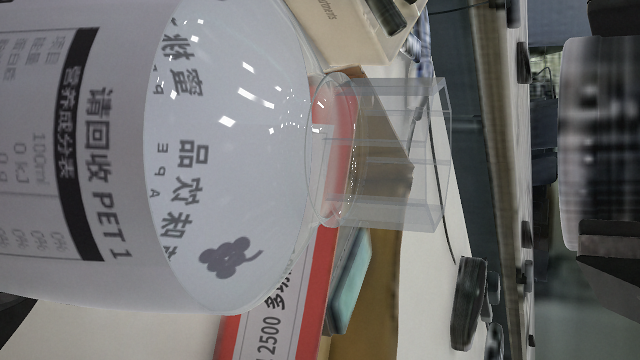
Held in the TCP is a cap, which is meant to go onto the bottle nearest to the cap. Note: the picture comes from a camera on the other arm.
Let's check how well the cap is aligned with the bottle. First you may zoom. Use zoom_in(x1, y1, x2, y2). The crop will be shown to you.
zoom_in(320, 0, 640, 320)
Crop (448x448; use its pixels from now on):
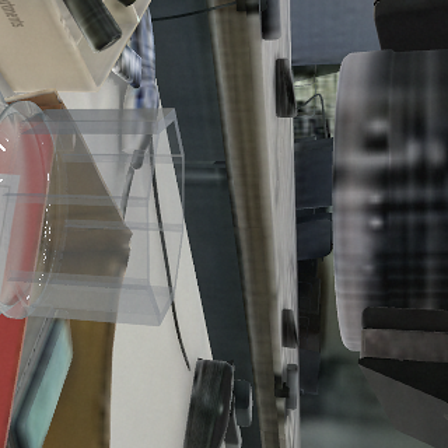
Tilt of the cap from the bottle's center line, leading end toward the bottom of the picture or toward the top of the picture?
Down
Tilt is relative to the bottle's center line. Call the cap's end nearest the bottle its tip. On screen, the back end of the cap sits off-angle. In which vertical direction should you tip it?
Down
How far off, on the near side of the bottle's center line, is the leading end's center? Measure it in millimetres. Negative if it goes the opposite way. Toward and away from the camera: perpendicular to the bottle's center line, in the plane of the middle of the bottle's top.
3.3
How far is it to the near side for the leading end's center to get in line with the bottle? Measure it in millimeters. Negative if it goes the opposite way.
-3.3
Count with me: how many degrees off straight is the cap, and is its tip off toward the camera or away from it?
5 degrees, away from the camera.
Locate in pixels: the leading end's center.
(347, 203)
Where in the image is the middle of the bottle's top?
(168, 217)
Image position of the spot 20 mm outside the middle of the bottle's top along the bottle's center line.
(346, 222)
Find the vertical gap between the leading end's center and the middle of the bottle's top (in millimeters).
19.9
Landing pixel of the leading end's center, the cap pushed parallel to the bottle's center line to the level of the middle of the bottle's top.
(163, 199)
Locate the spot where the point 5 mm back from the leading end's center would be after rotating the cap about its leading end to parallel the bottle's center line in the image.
(398, 204)
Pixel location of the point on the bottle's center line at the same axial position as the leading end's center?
(346, 222)
